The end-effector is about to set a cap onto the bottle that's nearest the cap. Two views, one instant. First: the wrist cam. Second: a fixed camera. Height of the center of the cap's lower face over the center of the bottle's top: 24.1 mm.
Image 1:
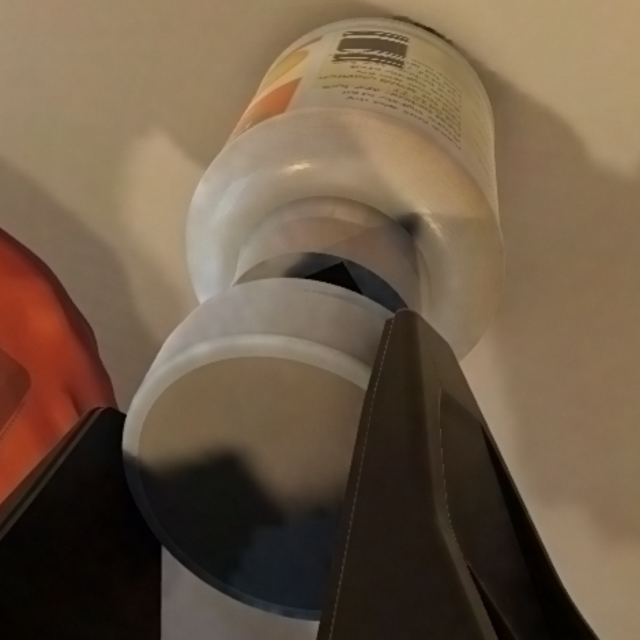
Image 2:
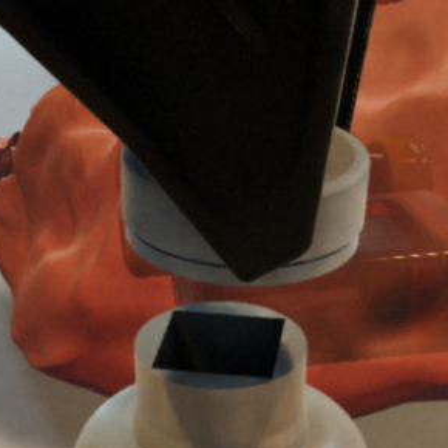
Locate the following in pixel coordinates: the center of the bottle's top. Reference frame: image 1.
[316, 341]
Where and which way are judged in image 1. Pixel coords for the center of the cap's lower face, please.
[303, 410]
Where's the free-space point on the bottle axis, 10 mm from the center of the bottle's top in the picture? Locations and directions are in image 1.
[306, 380]
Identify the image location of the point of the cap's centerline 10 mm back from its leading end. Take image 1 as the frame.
[289, 462]
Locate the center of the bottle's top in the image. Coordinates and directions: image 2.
[220, 342]
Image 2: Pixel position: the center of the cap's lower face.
[241, 231]
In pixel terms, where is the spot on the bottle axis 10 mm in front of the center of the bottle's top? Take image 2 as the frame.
[220, 293]
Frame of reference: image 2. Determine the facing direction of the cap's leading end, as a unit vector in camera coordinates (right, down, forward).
[-0.02, 0.85, 0.53]
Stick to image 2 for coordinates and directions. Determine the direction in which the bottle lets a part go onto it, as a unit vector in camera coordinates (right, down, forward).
[0.01, 0.85, 0.53]
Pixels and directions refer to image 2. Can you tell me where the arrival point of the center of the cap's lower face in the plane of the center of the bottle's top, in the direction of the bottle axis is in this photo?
[240, 357]
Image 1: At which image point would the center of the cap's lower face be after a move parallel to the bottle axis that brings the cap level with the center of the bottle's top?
[328, 309]
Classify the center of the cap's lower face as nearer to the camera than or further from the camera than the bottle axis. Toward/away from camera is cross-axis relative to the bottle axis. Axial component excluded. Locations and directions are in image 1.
Nearer
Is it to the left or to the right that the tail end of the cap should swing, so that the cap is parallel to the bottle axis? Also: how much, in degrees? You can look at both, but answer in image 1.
1 deg right
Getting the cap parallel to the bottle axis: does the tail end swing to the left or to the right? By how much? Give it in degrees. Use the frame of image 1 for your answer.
1 deg right
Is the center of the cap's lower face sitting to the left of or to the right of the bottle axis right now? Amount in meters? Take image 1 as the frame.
0.0006 m right
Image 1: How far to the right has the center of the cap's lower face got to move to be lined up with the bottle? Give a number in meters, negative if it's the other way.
-0.0006
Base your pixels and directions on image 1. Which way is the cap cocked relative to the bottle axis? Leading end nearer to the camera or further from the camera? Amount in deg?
1 deg further
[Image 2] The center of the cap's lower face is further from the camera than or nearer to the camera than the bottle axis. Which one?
Nearer
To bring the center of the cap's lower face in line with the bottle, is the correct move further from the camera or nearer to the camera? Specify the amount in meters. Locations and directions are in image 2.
0.0051 m further
